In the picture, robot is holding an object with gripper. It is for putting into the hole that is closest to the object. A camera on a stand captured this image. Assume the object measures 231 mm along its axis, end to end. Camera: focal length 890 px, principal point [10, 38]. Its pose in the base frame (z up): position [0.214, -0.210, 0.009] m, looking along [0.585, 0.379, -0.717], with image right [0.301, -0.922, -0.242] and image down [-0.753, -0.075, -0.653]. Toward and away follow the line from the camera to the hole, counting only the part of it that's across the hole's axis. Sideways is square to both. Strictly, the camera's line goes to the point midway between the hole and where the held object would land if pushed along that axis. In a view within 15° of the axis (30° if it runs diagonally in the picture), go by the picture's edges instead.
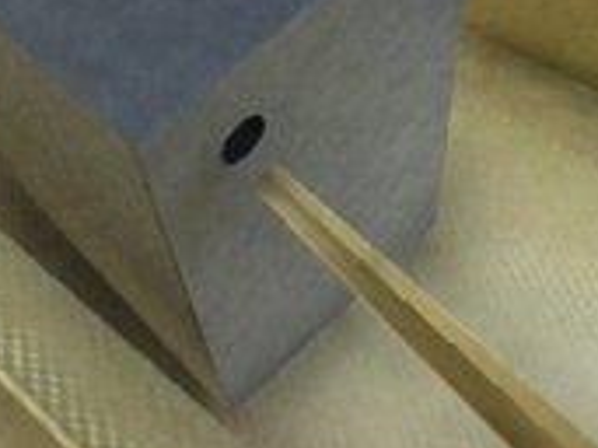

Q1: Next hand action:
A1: Swing the object's back end 3.8° toward the top of the picture, pivoting on its leading end. Move the object 1 mm toward the top of the picture and 1 mm away from the viewer. Then push it straight in.
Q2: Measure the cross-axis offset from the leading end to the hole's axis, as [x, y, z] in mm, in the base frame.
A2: [1.2, -0.9, -0.3]
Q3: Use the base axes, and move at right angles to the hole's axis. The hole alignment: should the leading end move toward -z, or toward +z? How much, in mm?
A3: 0 mm
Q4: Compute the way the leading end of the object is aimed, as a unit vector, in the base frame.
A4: [0.65, 0.76, 0.02]
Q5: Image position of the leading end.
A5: [267, 178]
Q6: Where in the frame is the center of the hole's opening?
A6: [243, 139]
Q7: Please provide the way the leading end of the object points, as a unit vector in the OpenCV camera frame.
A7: [-0.51, -0.56, 0.65]
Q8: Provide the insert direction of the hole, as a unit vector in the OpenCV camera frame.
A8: [-0.56, -0.51, 0.65]
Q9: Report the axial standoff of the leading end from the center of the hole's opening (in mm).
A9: 4
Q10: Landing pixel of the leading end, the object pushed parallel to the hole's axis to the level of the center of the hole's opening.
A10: [230, 148]
